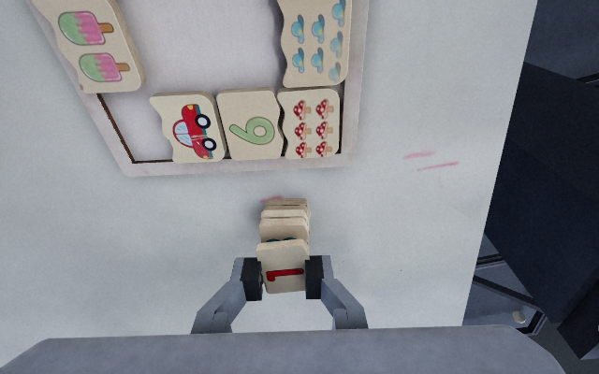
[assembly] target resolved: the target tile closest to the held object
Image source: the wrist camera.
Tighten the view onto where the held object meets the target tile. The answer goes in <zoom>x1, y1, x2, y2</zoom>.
<zoom>240, 200, 340, 300</zoom>
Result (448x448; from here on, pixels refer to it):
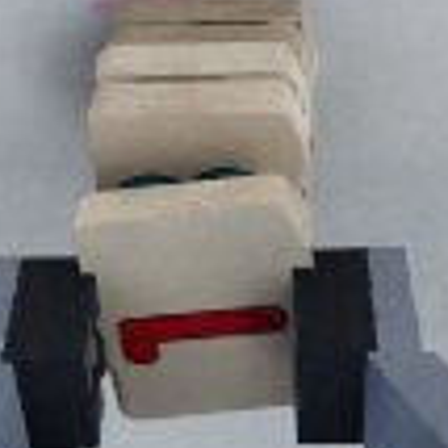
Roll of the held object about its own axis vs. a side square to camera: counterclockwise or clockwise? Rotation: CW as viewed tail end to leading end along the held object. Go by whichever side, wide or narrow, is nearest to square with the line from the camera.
counterclockwise
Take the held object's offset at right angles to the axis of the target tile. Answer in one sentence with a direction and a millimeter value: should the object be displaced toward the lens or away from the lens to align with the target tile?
It should be displaced 4 mm toward the lens.
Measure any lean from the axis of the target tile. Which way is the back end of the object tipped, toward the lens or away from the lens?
Toward the lens
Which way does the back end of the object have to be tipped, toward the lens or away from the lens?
Away from the lens
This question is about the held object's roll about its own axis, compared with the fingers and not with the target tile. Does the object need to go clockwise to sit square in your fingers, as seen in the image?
Yes
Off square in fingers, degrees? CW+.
-6°
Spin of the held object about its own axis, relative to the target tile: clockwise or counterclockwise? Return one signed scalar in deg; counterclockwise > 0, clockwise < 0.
6
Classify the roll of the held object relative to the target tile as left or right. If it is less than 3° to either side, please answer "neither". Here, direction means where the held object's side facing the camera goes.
left
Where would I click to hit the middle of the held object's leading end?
(209, 284)
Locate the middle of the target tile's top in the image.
(204, 206)
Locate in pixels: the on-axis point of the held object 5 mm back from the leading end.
(208, 314)
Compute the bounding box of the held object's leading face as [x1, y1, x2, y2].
[74, 169, 330, 387]
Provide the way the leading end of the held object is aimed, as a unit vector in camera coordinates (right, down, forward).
[-0.02, -0.50, 0.86]
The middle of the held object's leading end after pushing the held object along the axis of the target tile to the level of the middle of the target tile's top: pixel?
(211, 224)
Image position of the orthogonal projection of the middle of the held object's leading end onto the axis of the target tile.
(201, 267)
